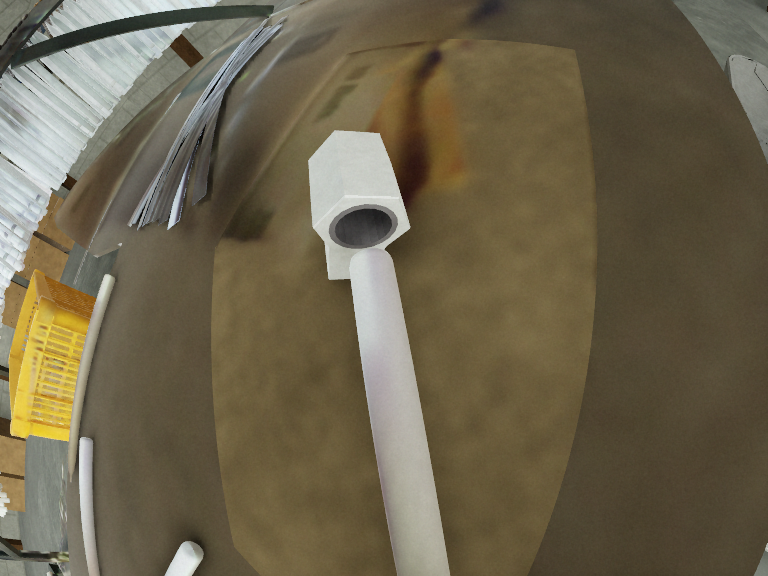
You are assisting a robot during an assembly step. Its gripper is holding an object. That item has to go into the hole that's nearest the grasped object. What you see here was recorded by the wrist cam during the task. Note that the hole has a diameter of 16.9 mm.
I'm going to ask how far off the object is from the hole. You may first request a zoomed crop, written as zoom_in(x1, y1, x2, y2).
zoom_in(250, 160, 510, 420)
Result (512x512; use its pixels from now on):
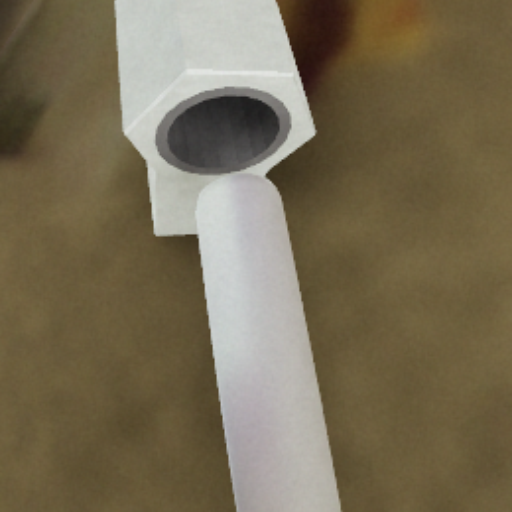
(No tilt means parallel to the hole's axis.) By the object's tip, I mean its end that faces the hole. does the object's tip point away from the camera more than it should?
yes
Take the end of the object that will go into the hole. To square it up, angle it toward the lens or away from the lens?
Toward the lens
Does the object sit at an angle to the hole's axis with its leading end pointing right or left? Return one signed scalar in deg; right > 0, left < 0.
+2
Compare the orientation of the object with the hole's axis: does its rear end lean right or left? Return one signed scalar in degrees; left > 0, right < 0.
+2
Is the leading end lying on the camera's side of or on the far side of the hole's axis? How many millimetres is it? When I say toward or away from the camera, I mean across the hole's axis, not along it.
camera's side, 0.6 mm
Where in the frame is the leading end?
(236, 193)
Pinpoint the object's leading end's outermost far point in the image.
(240, 215)
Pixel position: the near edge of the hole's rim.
(216, 96)
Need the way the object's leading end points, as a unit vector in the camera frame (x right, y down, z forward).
[-0.15, -0.86, 0.50]
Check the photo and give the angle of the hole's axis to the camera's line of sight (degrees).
52 degrees
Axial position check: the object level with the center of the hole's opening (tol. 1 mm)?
no
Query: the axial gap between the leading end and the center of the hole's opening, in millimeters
11.1 mm
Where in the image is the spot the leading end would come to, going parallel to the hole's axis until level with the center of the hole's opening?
(224, 131)
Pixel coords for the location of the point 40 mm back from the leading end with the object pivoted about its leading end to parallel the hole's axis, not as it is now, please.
(294, 484)
